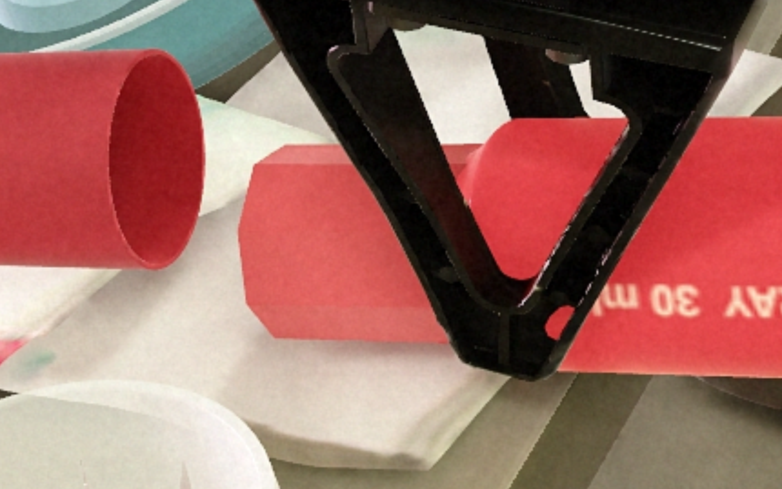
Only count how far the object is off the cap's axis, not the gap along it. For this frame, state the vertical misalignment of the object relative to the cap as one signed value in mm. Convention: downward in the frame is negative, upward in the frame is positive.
-12.1 mm
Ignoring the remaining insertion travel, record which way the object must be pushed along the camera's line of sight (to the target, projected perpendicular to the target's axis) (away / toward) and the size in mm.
Away, 11.4 mm
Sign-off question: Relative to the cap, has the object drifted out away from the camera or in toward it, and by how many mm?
In toward the camera, 11.4 mm
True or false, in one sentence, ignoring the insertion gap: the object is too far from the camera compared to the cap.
False, it is not too far from the camera.
